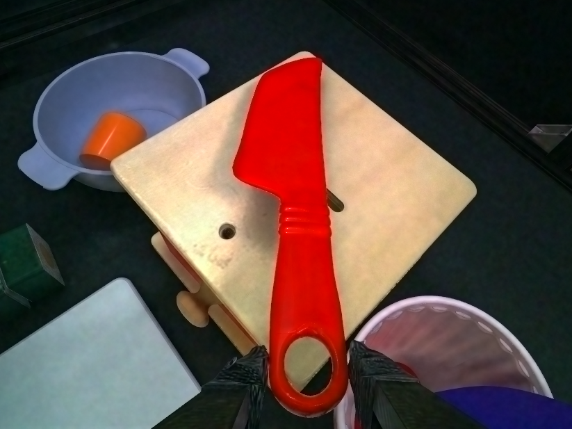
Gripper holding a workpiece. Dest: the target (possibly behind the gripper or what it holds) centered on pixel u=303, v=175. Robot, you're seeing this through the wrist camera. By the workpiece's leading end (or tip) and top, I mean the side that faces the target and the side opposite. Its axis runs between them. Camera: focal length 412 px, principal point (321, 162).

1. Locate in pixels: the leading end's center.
(305, 174)
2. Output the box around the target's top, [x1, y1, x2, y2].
[103, 47, 483, 393]
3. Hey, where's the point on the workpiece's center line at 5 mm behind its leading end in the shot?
(306, 167)
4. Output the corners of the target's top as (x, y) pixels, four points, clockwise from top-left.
(103, 162), (305, 47), (483, 187), (300, 393)
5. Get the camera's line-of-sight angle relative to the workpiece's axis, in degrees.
44
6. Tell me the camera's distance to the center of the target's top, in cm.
23.1 cm
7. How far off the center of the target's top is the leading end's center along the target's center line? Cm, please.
3.2 cm
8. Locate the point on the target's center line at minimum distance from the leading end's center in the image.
(310, 142)
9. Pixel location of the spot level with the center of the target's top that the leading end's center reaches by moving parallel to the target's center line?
(299, 205)
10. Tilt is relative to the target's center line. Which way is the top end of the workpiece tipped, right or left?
It's tipped left.
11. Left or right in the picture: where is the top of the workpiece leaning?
Left
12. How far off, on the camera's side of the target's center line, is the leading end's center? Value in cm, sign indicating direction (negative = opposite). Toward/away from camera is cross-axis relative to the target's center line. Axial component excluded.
+1.9
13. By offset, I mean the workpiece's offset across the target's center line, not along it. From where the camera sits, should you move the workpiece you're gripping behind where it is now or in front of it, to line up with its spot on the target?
Behind
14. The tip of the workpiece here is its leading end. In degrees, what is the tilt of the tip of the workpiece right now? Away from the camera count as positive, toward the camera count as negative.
-11°
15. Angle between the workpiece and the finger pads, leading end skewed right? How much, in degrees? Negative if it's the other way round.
-3
